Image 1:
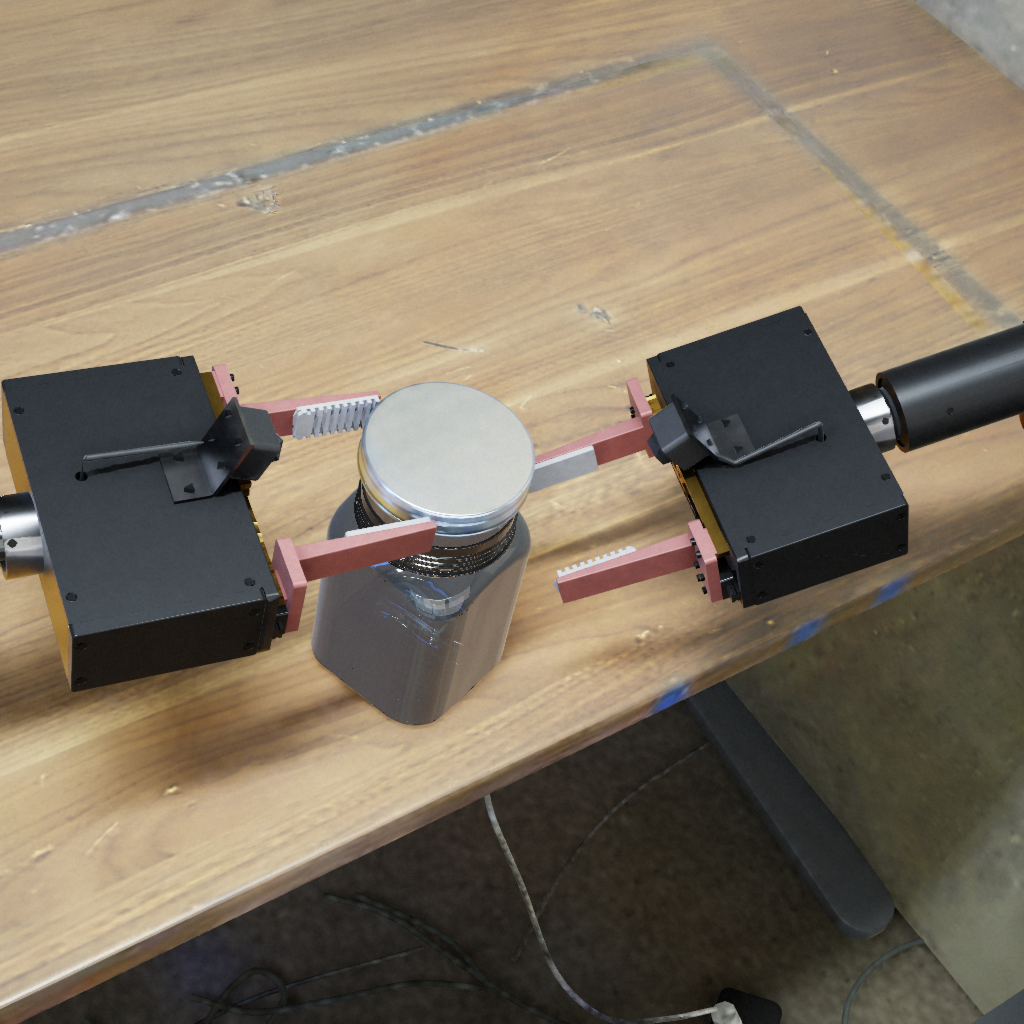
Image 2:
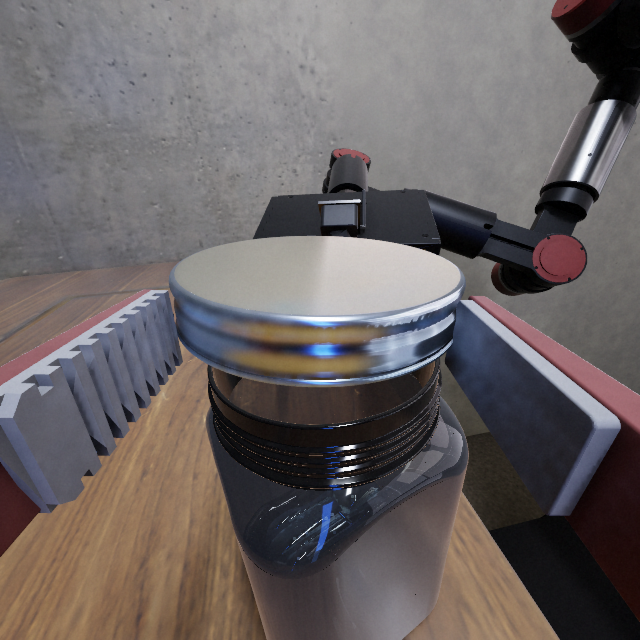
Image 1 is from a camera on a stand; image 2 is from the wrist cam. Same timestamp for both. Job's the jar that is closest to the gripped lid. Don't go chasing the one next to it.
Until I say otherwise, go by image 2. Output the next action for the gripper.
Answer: Tilt the gripped lid's top 4° to the left, pivoting on its bottom. Then guide it straight on.
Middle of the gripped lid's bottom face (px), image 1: (442, 468)
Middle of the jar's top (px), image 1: (440, 488)
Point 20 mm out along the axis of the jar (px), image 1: (446, 460)
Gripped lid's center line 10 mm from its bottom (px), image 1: (446, 454)
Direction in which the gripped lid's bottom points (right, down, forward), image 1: [-0.20, 0.60, 0.77]
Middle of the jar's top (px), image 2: (322, 344)
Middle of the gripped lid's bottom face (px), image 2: (317, 308)
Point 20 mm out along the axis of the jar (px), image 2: (319, 289)
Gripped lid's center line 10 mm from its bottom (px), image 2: (318, 278)
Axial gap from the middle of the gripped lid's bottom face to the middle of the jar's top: 13.8 mm
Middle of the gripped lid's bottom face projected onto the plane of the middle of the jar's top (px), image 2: (320, 345)
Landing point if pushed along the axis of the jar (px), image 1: (438, 487)
